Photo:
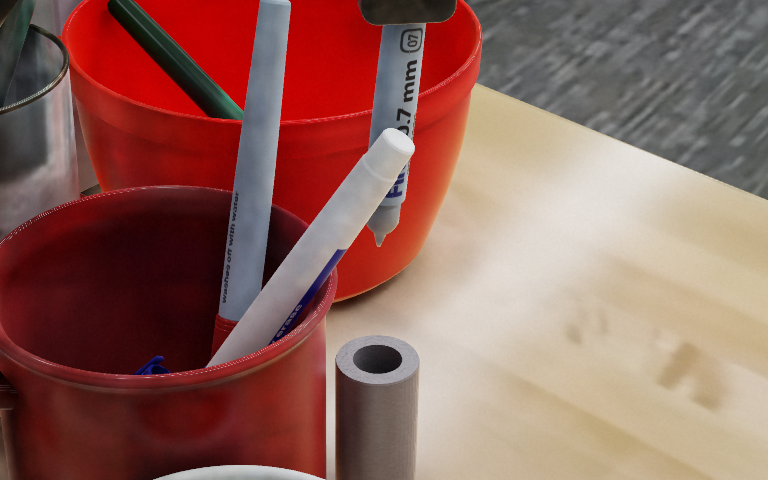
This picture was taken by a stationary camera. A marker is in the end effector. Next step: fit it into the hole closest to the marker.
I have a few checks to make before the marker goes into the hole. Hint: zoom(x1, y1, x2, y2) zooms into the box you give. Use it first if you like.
zoom(250, 100, 530, 380)
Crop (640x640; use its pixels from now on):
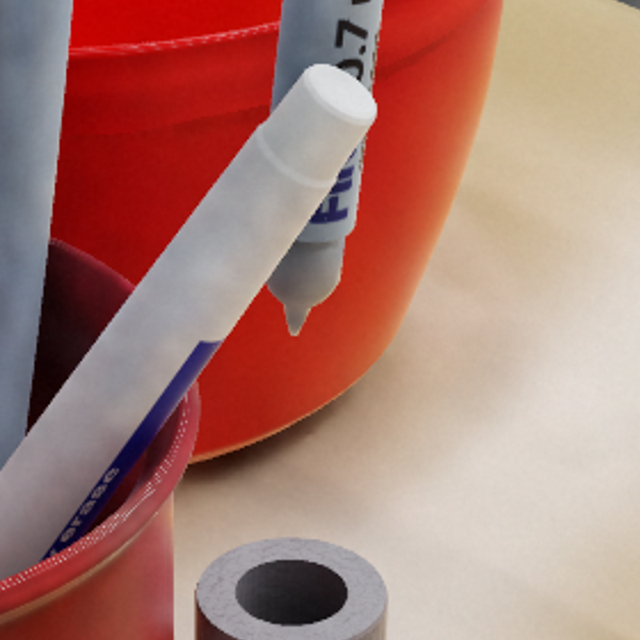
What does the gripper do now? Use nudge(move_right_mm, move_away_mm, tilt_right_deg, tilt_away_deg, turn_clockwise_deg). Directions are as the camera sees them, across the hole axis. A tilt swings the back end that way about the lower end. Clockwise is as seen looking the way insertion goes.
nudge(0.3, -0.1, -5, 1, 0)
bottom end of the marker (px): (293,333)
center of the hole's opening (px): (291,592)
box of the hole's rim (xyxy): [235, 559, 348, 625]
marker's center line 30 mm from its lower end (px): (321,96)
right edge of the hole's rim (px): (348,593)
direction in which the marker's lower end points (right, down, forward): [-0.10, 0.84, 0.53]
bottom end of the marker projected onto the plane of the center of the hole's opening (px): (289,591)
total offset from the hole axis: 0.3 mm
